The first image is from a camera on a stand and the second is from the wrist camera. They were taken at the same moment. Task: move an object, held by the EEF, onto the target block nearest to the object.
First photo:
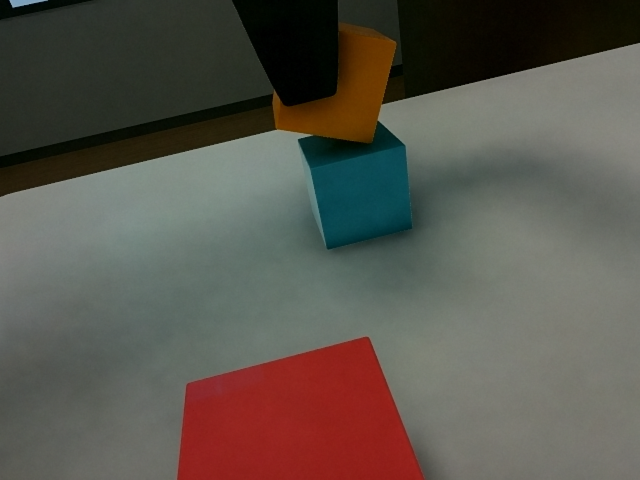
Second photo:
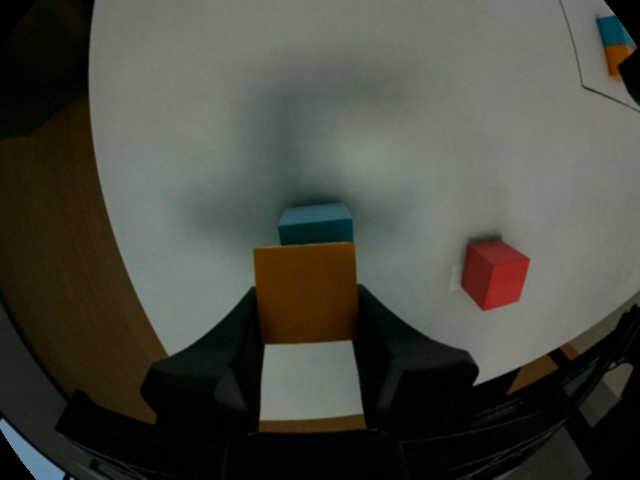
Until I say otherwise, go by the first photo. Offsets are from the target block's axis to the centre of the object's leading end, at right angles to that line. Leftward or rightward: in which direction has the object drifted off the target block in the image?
Leftward
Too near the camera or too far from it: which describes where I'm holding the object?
Too far from it.
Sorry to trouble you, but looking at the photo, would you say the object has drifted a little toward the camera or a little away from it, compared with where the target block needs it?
away
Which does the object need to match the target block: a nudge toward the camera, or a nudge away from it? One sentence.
It needs a nudge toward the camera.
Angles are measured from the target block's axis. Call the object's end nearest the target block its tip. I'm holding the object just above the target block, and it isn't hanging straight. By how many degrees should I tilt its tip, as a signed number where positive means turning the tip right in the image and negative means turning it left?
21°
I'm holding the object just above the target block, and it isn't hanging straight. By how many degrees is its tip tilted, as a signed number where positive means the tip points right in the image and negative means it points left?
-21°
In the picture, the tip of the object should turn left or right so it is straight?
right
